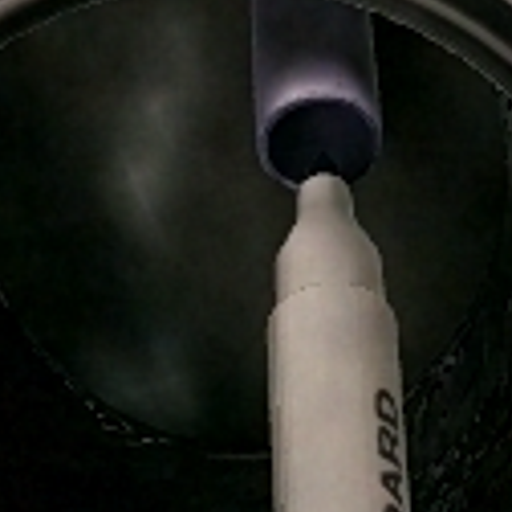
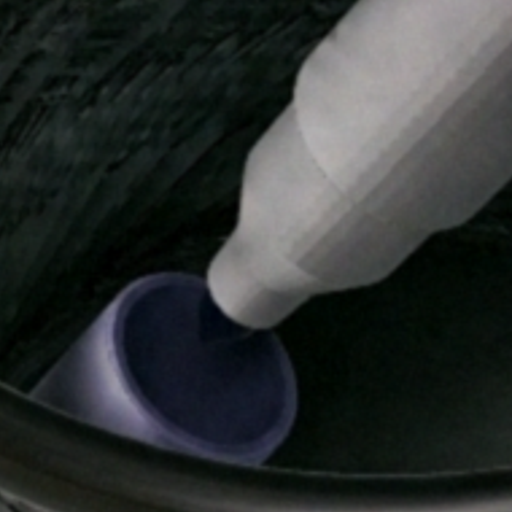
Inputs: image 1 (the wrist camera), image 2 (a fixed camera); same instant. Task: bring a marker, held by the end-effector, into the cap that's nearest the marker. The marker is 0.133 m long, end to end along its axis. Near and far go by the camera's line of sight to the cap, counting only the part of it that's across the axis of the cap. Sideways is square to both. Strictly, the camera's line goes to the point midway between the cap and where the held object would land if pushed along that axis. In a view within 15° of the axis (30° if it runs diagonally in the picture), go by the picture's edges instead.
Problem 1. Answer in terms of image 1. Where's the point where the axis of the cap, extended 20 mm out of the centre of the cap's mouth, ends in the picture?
(329, 276)
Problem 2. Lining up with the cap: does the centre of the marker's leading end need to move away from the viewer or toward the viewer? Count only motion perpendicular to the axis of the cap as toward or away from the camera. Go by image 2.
away
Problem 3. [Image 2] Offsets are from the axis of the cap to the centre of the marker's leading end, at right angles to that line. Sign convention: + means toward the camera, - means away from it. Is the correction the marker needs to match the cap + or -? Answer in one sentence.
The correction is -.
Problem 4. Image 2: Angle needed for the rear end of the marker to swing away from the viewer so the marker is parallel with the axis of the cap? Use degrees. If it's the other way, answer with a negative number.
+1
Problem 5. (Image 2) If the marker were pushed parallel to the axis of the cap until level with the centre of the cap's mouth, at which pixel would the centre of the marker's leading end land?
(182, 358)
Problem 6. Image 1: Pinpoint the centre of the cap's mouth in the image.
(320, 145)
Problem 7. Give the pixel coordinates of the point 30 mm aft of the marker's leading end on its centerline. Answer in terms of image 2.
(422, 102)
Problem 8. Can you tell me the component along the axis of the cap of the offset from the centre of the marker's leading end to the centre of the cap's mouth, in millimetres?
3.5 mm
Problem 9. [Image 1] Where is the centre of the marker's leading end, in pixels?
(321, 156)
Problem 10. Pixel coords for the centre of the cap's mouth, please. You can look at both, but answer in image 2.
(204, 364)
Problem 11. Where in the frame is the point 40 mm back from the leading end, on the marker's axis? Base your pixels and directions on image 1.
(337, 427)
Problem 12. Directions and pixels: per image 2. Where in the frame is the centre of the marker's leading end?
(206, 333)
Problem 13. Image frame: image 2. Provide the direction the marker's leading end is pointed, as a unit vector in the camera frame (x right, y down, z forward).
[-0.47, 0.49, 0.74]
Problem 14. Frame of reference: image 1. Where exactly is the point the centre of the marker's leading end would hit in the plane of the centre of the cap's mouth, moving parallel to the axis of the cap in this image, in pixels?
(320, 134)
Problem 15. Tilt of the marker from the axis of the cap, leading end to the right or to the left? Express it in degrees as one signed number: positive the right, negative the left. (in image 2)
0
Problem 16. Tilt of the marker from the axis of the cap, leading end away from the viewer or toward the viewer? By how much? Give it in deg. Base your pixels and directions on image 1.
away, 1°
